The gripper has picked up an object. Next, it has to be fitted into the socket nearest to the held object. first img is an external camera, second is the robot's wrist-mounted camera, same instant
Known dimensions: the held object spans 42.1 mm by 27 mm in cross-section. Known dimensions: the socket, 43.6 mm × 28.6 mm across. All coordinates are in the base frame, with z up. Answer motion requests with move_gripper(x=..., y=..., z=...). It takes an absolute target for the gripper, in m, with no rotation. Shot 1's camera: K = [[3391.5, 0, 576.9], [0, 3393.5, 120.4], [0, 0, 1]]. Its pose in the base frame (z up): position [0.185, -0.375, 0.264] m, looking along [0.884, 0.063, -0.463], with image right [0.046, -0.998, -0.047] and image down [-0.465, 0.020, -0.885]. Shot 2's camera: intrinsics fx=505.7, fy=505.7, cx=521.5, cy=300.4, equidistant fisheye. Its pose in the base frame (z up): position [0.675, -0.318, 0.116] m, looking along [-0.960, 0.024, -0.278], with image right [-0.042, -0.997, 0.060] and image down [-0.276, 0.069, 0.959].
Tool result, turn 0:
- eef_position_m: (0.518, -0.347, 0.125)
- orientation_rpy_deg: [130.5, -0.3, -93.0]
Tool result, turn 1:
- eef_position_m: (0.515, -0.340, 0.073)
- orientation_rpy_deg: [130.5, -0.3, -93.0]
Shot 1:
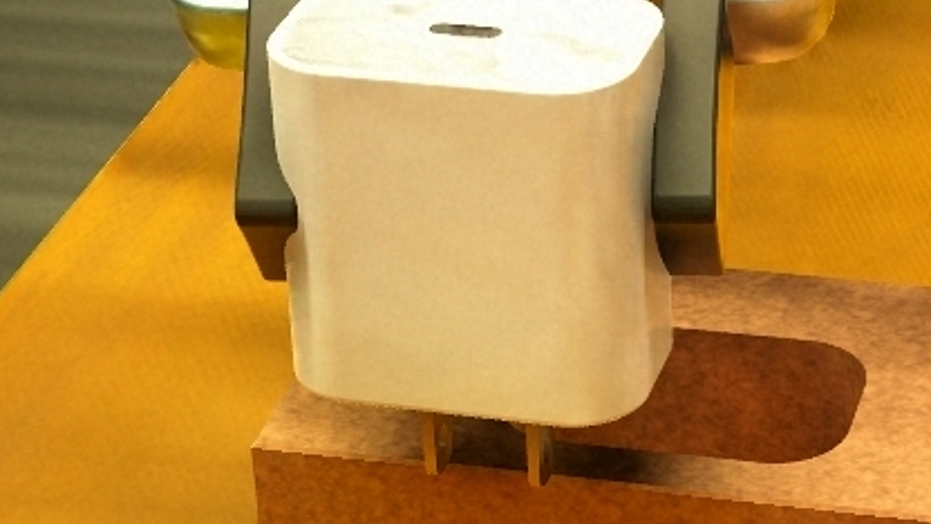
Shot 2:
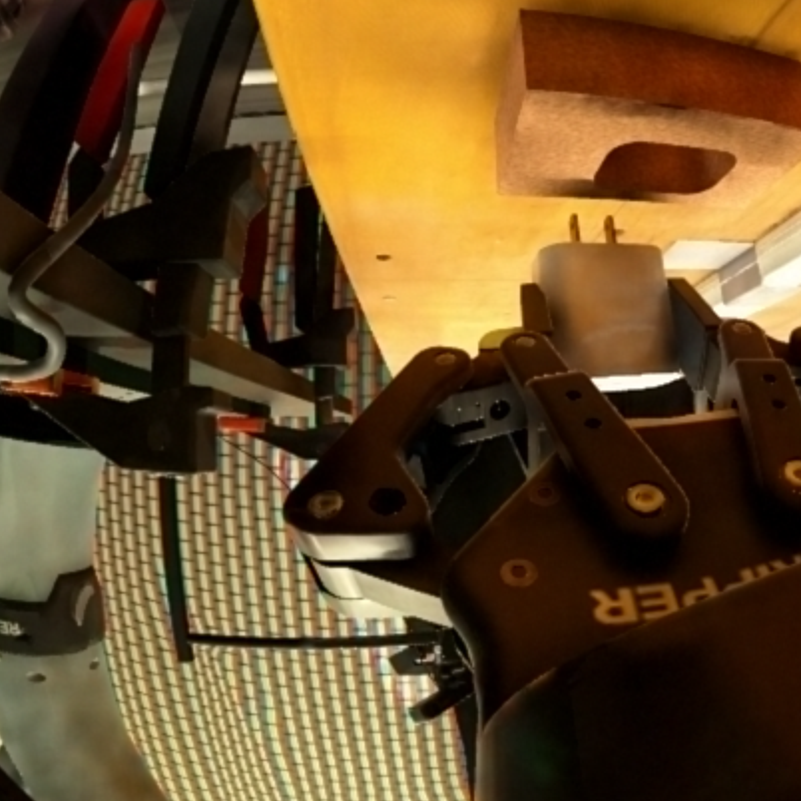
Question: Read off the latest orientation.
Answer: [130.5, -0.3, -93.0]
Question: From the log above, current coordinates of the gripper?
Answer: (0.515, -0.340, 0.073)
